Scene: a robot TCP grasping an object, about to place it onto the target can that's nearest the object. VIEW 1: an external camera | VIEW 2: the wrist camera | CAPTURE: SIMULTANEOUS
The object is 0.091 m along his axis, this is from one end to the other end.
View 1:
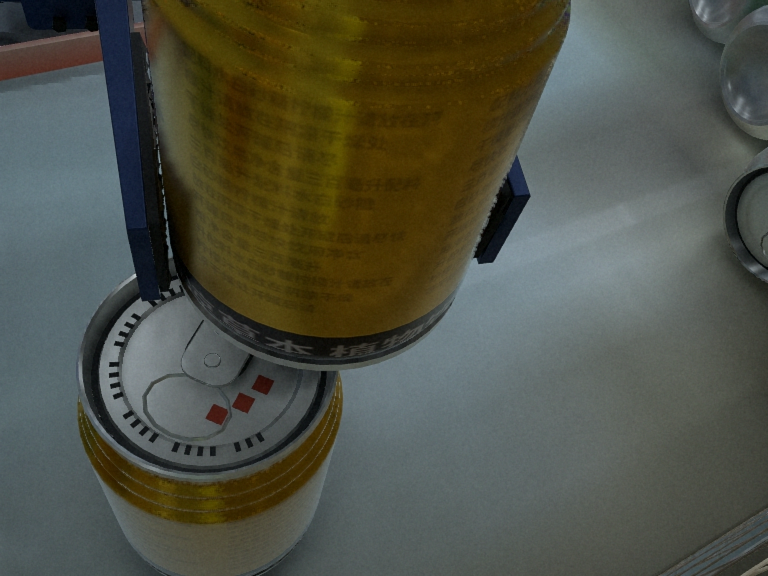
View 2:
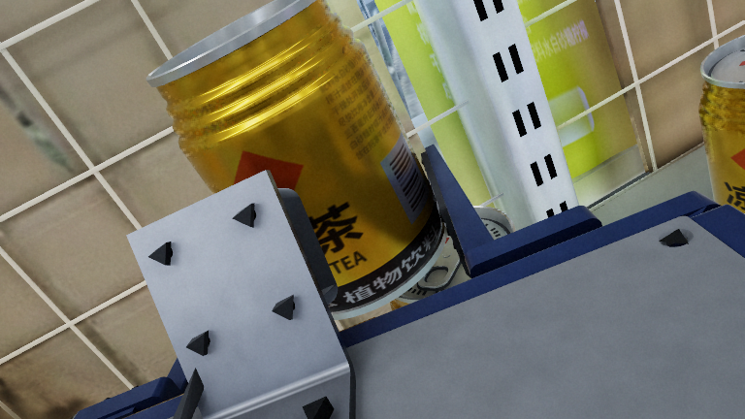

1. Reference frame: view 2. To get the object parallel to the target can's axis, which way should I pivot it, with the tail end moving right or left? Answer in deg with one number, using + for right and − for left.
0.6
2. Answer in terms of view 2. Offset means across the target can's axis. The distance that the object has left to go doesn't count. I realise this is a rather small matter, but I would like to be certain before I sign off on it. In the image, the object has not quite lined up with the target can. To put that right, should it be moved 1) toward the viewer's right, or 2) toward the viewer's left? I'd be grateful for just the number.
1
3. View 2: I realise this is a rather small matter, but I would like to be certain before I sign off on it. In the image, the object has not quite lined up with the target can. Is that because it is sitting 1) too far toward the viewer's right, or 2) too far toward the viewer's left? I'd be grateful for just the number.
2
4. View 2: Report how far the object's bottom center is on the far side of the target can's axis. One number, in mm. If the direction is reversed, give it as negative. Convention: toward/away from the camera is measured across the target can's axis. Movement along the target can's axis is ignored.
-9.6
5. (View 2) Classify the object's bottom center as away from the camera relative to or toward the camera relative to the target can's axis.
toward
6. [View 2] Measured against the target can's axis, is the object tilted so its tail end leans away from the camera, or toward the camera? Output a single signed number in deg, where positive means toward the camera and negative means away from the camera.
1.7
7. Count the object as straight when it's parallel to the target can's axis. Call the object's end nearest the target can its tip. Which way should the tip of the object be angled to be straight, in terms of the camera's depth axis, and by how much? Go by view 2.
Toward the camera, 1.7°
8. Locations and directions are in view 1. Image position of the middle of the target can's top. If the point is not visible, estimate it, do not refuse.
[211, 353]
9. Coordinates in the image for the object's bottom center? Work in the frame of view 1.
[321, 244]
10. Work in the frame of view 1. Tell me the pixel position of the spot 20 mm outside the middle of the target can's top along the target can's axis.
[208, 307]
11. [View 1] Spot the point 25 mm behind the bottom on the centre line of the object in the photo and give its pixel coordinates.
[332, 167]
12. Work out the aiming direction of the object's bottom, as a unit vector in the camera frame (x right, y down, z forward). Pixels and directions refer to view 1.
[-0.16, 0.57, 0.81]
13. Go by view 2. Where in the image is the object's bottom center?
[366, 255]
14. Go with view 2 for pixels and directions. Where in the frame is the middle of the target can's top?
[443, 248]
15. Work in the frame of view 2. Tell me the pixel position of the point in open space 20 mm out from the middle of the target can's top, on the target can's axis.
[425, 209]
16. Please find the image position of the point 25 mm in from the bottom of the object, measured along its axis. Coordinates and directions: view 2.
[335, 203]
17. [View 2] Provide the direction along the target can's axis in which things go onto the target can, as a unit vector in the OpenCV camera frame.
[0.42, 0.80, 0.43]
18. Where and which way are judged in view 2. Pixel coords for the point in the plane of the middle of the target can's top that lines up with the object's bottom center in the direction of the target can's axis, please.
[387, 292]
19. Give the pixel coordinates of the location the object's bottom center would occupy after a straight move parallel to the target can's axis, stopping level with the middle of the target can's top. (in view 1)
[314, 290]
